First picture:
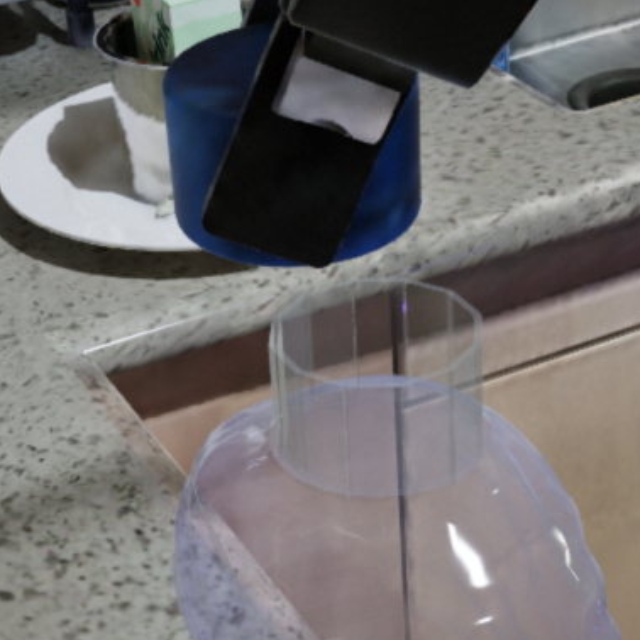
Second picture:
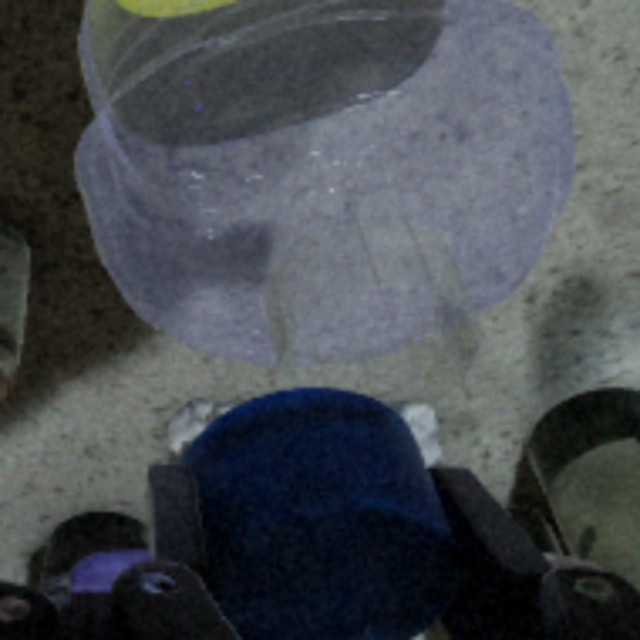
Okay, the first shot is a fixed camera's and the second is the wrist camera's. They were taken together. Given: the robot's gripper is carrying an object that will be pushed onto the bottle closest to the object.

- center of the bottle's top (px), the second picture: [381, 361]
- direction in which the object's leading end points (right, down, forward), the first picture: [0.07, 0.85, 0.52]
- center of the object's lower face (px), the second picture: [296, 468]
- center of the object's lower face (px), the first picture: [298, 210]
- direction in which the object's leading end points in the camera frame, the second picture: [-0.01, -0.67, 0.75]
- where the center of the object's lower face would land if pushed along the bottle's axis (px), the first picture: [302, 286]
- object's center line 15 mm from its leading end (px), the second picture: [312, 537]
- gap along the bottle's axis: 14.9 mm
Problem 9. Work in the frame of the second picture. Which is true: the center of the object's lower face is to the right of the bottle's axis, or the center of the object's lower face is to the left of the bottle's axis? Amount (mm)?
left, 18.8 mm
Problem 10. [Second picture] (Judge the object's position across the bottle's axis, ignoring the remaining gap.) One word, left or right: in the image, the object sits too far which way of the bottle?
left
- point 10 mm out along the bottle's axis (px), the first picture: [372, 277]
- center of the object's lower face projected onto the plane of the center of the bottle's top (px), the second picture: [284, 408]
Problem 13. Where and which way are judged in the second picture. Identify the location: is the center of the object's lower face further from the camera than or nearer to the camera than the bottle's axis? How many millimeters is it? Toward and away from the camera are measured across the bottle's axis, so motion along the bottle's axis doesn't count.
further, 6.3 mm
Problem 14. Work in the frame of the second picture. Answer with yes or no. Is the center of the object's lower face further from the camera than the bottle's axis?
yes
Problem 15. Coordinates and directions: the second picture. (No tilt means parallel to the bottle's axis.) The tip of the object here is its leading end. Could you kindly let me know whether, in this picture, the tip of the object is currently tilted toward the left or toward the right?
The tip is tilted toward the left.
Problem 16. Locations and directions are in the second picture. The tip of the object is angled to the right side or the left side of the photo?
It is angled to the left side.
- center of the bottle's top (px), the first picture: [374, 330]
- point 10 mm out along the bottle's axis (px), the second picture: [393, 400]
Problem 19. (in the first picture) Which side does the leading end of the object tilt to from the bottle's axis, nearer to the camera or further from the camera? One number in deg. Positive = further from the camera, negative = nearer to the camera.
1.5
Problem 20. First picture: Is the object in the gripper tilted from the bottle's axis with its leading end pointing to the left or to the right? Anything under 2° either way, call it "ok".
ok
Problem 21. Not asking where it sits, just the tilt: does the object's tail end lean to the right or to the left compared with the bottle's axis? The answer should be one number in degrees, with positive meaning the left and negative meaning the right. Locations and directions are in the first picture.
-0.2
